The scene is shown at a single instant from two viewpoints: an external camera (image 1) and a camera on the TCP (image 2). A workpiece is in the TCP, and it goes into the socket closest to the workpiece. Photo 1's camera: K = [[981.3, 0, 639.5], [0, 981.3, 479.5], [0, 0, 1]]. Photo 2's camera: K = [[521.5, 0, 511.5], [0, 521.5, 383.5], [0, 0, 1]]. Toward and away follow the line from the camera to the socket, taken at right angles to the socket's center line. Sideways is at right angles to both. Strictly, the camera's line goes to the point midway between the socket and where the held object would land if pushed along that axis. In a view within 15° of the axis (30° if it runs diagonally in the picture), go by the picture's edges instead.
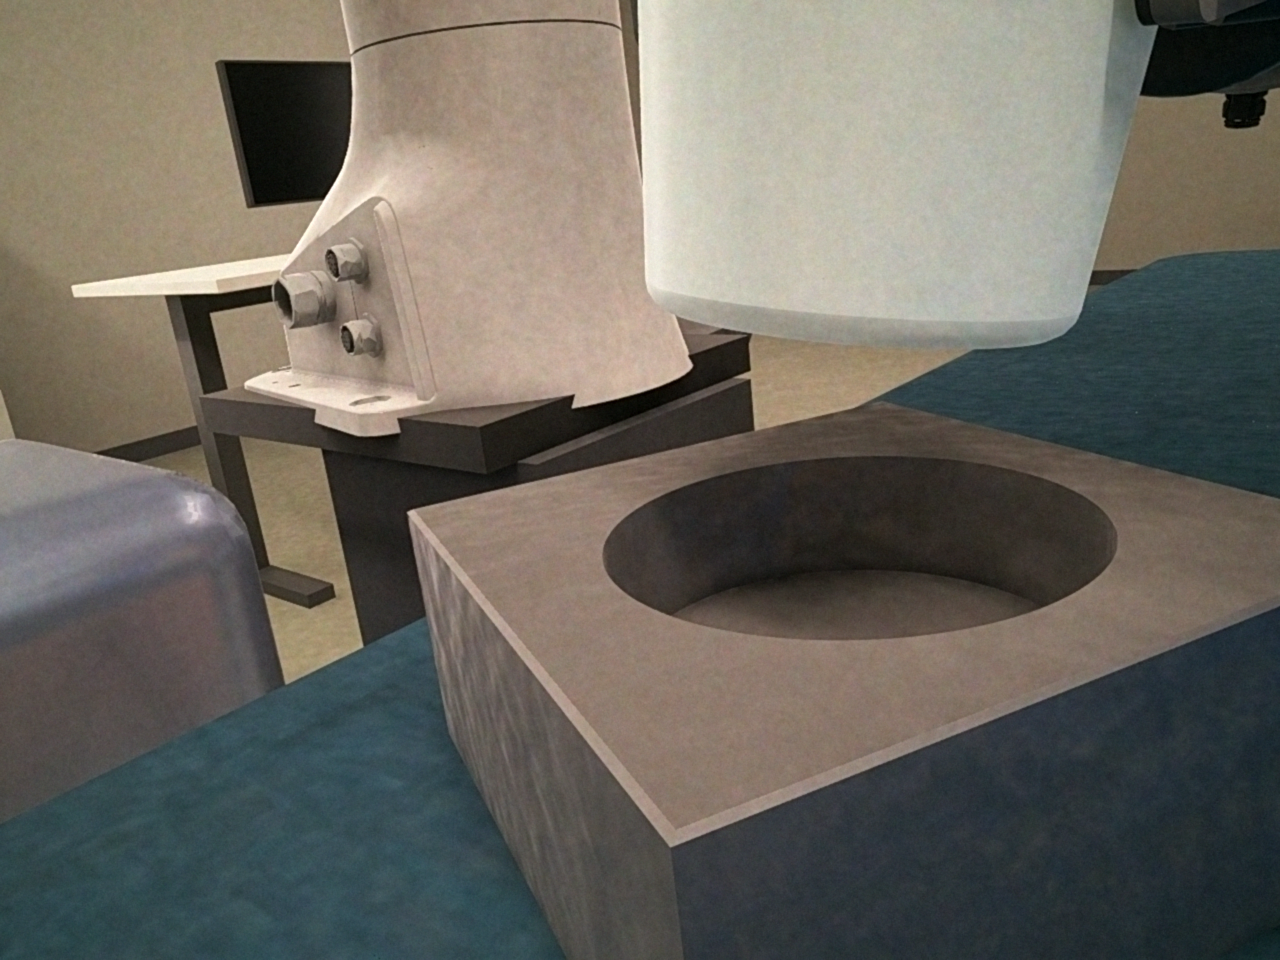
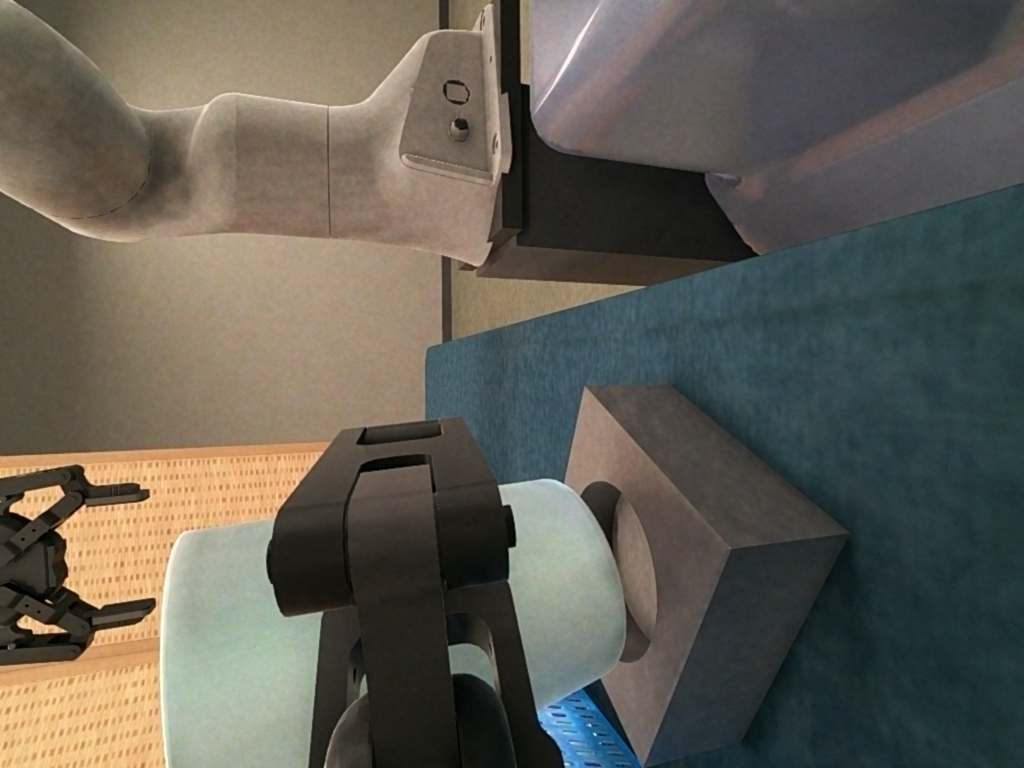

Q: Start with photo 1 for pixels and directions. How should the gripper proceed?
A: Tilt the workpiece's rear end 9.0 deg to the left, pivoting on its leading end. Move the workpiece 2 mm to the left and 24 mm toward the viewer. Then slide it straight in.
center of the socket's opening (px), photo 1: [845, 527]
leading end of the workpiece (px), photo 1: [851, 317]
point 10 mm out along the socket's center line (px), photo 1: [842, 457]
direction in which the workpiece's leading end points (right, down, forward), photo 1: [-0.05, 0.95, 0.30]
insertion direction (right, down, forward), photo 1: [0.11, 0.95, 0.29]
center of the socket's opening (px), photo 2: [607, 567]
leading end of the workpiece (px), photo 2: [574, 570]
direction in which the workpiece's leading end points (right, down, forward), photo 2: [0.91, -0.14, 0.40]
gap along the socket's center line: 25 mm
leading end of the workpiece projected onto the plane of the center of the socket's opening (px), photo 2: [638, 561]
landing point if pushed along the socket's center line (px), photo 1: [858, 472]
